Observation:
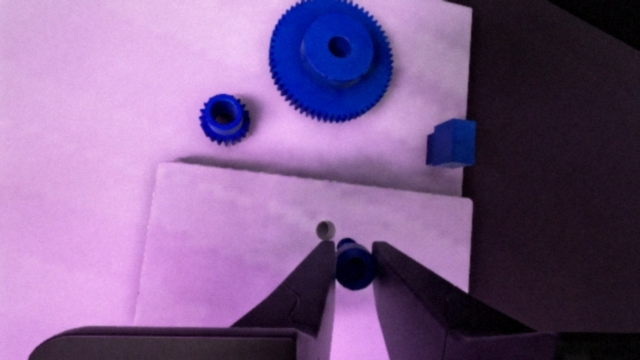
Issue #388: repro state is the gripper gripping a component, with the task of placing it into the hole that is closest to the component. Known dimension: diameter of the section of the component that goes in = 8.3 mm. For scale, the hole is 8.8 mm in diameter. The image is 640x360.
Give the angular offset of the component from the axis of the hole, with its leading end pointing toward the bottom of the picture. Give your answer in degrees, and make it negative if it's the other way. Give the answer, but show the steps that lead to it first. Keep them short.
Leading end at (347, 248)
20 mm back along its center line: (352, 261)
If it were straight, that would be at (365, 255)
The difference has a component of 6.2 px toward the bottom of the picture
At about 3.17 px/mm, that's 6.2 / 3.17 = 2.0 mm
Its rear end leans asin(2.0 / 20) = 6° that way, so its leading end points toward the top of the picture
Answer: -6
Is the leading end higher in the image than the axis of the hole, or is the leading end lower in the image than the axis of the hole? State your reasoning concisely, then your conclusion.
Leading end at (347, 248), hole at (326, 230)
Gap along the axis ≈ 27.4 mm
Pushed straight in, it lands at (329, 241)
Its miss has a component of 11.3 px toward the bottom of the picture
Scale that way ≈ 2.22 px/mm
Offset = 11.3 / 2.22 = 5.1 mm
Answer: lower
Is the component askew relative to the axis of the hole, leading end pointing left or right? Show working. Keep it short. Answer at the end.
Leading end at (347, 248)
20 mm back along its center line: (352, 261)
If it were straight, that would be at (365, 255)
The difference has a component of 12.8 px left
At about 2.97 px/mm, that's 12.8 / 2.97 = 4.3 mm
Its rear end leans asin(4.3 / 20) = 12° that way, so its leading end points right
Answer: right
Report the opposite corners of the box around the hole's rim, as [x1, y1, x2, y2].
[316, 220, 335, 240]
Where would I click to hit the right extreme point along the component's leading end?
(358, 248)
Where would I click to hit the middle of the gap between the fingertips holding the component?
(349, 256)
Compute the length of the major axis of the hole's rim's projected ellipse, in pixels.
20 px
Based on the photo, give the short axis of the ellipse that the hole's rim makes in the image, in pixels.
19 px
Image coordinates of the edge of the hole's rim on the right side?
(335, 230)
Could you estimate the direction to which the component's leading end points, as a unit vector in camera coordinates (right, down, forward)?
[0.00, -0.01, 1.00]
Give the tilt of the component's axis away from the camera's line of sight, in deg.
13 degrees
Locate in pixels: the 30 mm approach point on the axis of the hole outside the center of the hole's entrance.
(344, 235)
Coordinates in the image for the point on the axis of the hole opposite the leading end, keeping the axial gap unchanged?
(342, 234)
